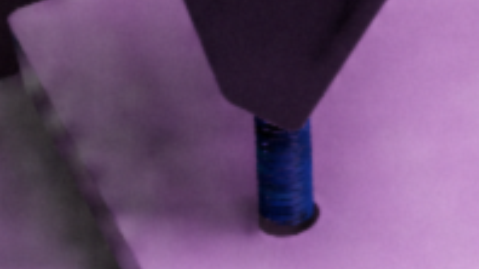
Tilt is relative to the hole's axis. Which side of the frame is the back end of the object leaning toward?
Right
